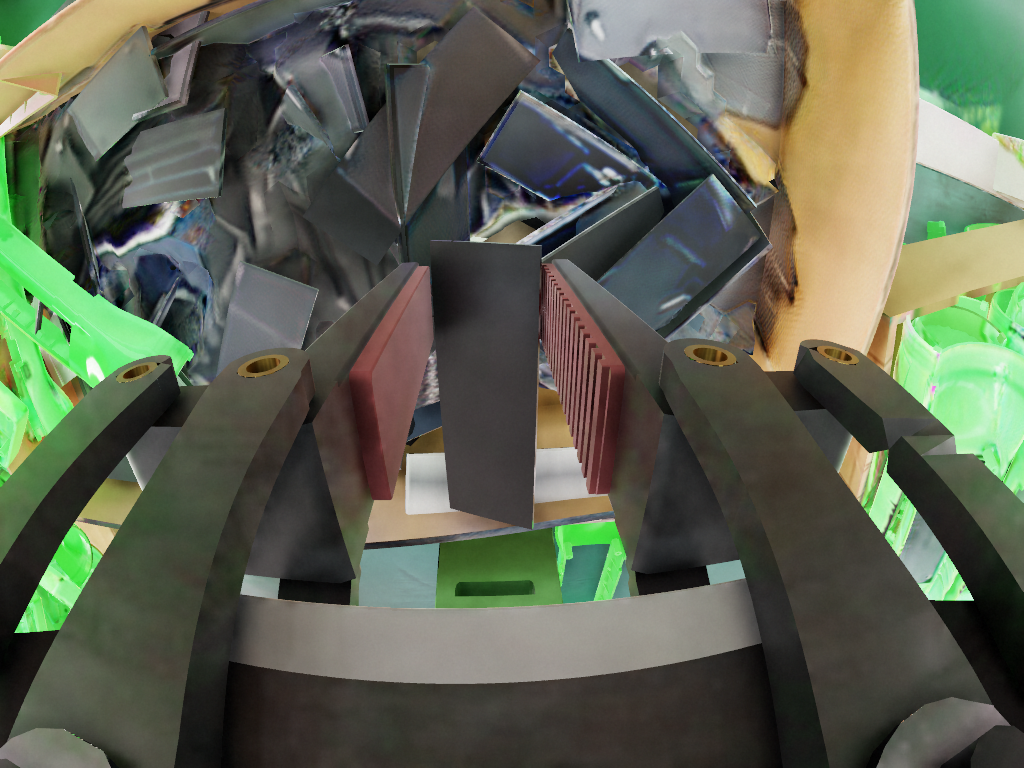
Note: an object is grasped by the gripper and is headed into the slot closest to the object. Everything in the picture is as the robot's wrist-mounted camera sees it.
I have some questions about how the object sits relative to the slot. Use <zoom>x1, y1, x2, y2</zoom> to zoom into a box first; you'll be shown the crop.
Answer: <zoom>250, 240, 760, 750</zoom>
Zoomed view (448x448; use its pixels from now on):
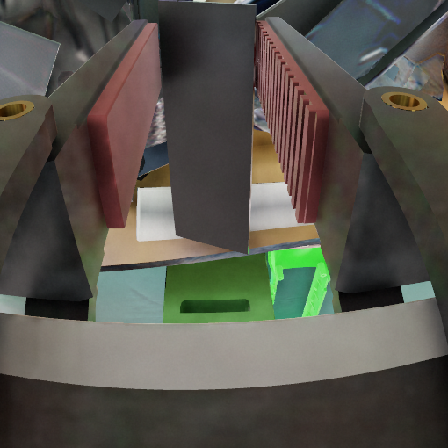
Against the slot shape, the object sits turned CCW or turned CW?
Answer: CW
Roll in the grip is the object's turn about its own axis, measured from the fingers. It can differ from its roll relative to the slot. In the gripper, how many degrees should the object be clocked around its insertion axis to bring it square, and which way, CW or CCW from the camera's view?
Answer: 24° CCW
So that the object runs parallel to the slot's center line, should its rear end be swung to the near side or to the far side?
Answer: Near side
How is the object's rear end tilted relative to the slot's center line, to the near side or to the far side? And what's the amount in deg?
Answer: 5° to the far side
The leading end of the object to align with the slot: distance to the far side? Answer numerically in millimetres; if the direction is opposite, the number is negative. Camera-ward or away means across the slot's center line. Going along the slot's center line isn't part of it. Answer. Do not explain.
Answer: 8
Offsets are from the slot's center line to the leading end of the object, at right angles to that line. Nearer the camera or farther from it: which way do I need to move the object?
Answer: Farther from it.
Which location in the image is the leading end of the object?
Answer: (212, 242)
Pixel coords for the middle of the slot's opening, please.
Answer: (215, 306)
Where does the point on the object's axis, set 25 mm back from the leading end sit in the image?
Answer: (210, 192)
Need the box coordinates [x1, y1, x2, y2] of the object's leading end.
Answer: [175, 231, 250, 254]
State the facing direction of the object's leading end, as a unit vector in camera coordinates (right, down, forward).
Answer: [0.00, 0.89, 0.45]
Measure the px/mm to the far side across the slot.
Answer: 1.6
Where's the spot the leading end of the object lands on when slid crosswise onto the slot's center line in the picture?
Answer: (212, 228)
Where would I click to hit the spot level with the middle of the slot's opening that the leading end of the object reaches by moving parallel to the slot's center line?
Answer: (215, 319)
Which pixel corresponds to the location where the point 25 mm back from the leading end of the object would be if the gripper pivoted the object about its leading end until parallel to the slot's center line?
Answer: (210, 196)
